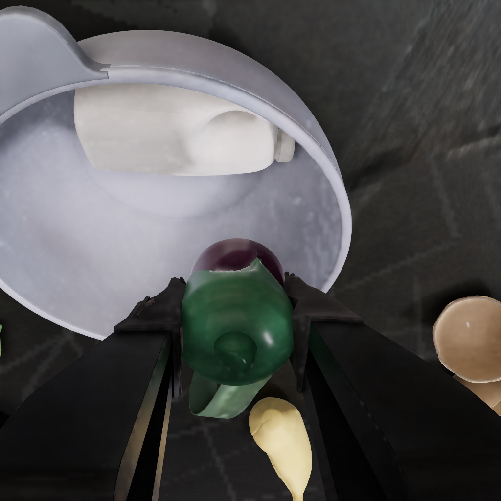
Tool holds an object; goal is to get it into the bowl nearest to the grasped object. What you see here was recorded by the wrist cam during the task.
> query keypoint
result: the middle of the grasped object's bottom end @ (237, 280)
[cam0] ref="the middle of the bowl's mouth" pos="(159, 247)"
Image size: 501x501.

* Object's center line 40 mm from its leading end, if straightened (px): (237, 408)
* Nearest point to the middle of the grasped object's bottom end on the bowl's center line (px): (154, 289)
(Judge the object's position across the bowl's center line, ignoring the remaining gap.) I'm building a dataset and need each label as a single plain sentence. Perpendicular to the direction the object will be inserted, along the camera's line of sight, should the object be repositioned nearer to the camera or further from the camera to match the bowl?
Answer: It should be repositioned further from the camera.
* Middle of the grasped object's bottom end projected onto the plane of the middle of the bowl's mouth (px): (237, 238)
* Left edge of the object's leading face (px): (190, 276)
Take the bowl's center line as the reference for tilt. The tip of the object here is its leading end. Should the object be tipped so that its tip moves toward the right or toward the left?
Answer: Its tip should move toward the left.
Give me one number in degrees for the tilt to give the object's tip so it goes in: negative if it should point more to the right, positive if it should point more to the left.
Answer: +2.6°
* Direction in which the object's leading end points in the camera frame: [-0.02, -0.41, 0.91]
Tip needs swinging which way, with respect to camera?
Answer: Toward the camera.
